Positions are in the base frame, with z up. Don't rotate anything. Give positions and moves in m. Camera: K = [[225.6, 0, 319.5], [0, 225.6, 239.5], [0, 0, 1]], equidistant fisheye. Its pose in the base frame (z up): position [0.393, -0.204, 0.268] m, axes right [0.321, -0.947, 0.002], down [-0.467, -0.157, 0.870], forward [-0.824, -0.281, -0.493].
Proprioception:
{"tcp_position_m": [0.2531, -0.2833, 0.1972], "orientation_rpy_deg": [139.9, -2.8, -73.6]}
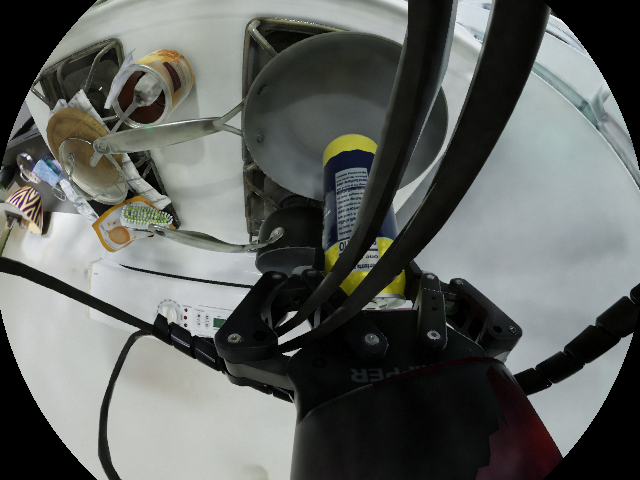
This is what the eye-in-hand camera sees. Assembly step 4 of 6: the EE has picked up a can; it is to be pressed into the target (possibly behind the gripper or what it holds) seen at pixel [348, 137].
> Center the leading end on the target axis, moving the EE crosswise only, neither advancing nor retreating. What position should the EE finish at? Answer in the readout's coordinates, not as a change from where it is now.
[0.2657, -0.2756, 0.1972]
